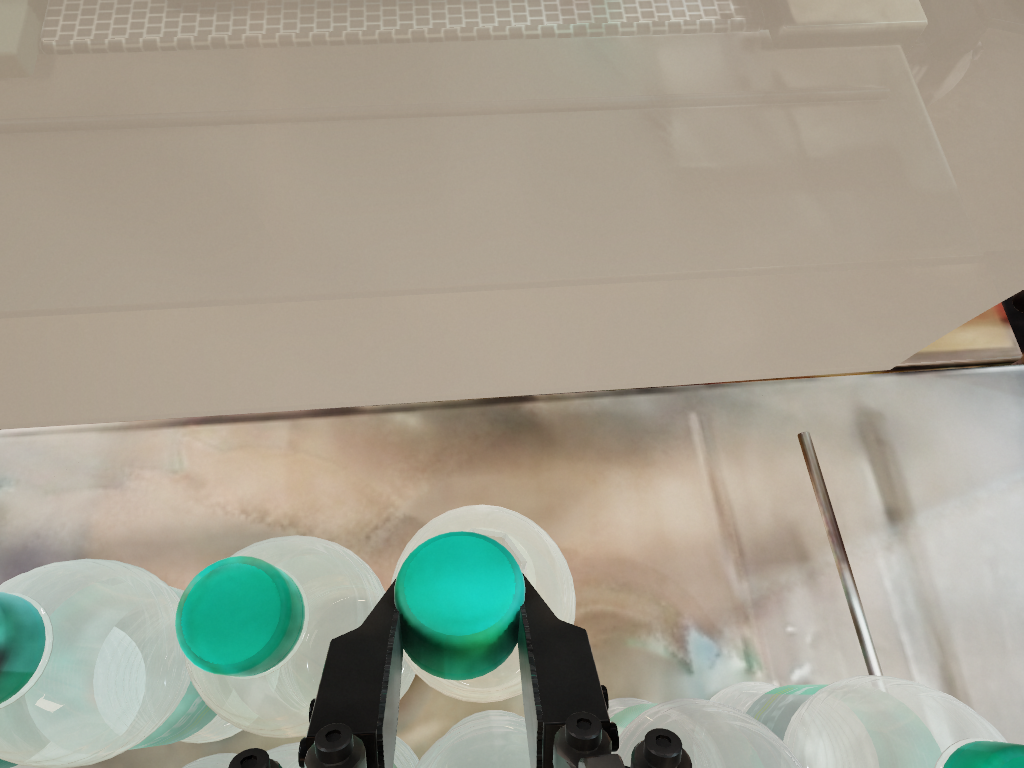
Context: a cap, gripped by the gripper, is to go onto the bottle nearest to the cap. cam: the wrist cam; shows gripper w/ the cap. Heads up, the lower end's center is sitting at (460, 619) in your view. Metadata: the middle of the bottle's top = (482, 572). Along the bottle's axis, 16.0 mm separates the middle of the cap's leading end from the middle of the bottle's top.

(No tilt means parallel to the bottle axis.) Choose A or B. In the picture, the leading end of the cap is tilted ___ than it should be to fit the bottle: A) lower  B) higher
A
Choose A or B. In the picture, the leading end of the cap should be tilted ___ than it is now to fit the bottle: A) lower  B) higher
B
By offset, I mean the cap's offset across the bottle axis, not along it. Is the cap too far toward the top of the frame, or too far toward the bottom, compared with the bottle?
Too far toward the bottom
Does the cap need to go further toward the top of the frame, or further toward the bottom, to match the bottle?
Further toward the top
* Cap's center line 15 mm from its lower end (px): (460, 589)
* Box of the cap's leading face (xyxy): [397, 565, 521, 680]
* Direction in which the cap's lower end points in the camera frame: [-0.05, 0.71, 0.71]
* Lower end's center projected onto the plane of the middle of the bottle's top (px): (461, 625)
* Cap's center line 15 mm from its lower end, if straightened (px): (458, 613)
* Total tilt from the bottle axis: 21.8 degrees
